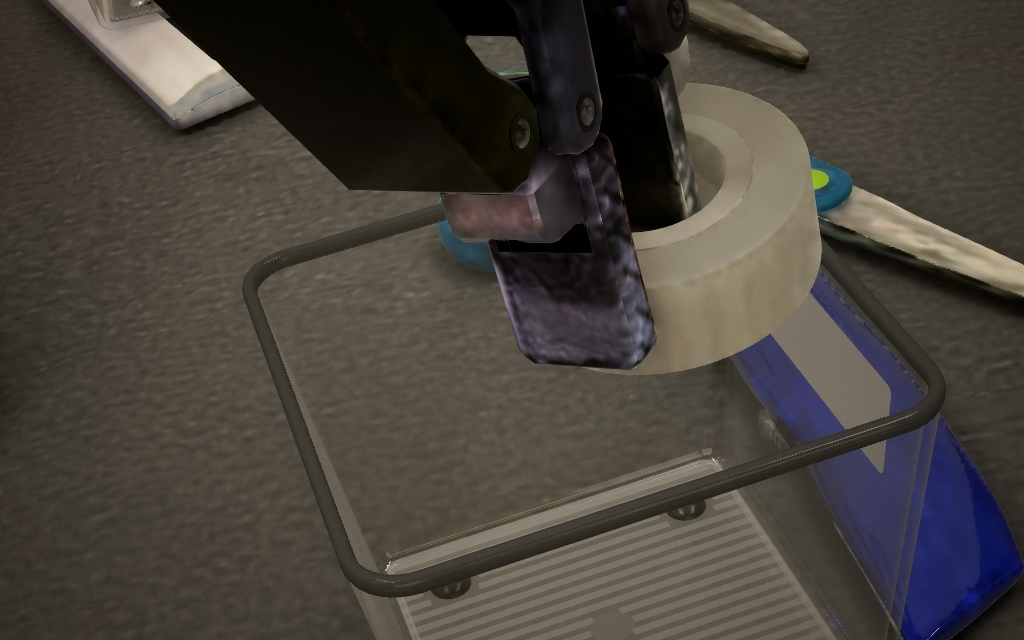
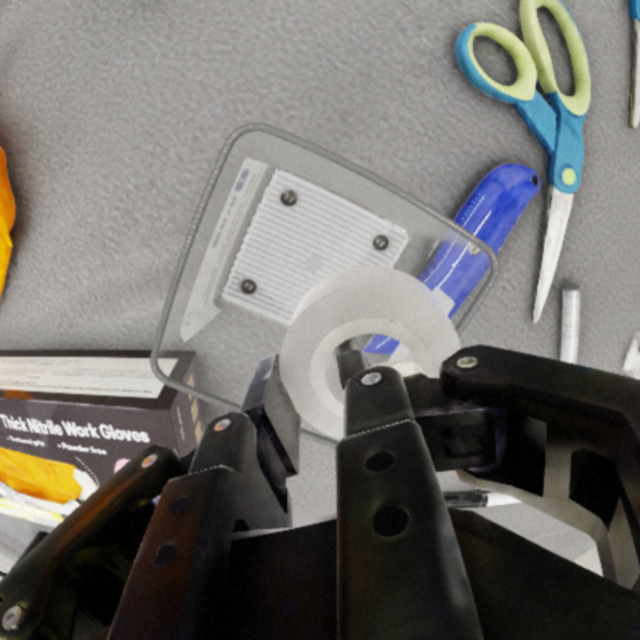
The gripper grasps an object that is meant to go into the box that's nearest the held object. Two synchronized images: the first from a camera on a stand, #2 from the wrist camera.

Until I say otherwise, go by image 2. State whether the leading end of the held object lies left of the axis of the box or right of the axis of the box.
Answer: Right
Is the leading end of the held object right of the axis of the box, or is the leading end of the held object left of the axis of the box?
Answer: Right
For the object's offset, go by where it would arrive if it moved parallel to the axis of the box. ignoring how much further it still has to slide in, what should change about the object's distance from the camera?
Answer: make it closer
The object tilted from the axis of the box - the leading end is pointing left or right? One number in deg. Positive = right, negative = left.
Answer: 7
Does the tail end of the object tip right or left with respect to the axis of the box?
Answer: Left
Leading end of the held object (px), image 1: [663, 264]
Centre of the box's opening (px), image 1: [563, 323]
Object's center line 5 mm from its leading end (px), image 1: [658, 242]
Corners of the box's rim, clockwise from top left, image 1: [244, 265], [712, 127], [950, 394], [364, 587]
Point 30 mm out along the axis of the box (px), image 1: [539, 175]
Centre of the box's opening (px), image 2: [317, 316]
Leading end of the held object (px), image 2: [370, 344]
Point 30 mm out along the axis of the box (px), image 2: [319, 359]
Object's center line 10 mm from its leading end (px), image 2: [370, 359]
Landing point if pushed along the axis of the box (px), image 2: [367, 337]
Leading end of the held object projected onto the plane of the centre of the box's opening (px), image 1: [666, 289]
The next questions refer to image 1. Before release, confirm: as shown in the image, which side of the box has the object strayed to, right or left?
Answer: Right
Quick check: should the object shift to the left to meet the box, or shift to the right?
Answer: It should shift to the left.
